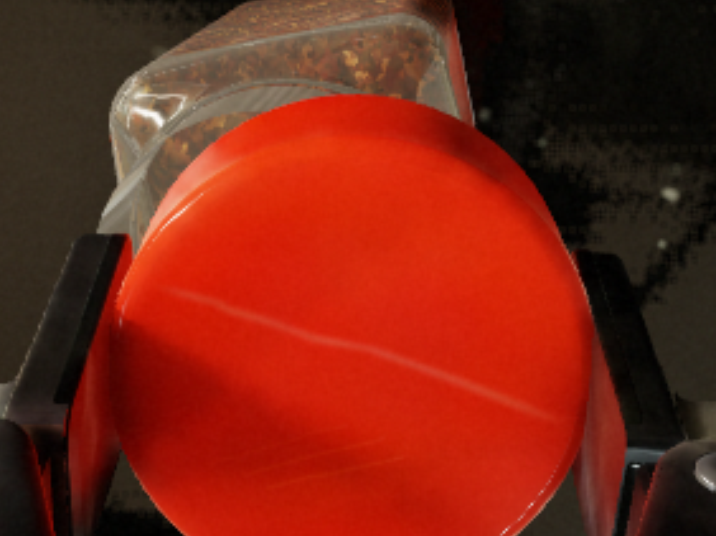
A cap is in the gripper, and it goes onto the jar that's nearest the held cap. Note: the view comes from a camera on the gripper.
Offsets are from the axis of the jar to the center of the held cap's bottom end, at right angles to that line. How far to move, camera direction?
7.4 mm away from the camera.
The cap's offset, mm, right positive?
11.9 mm
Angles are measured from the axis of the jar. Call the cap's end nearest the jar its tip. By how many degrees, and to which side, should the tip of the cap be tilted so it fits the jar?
5° to the right
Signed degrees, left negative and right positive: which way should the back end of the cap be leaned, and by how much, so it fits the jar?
-5°
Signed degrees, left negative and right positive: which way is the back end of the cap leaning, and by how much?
+5°
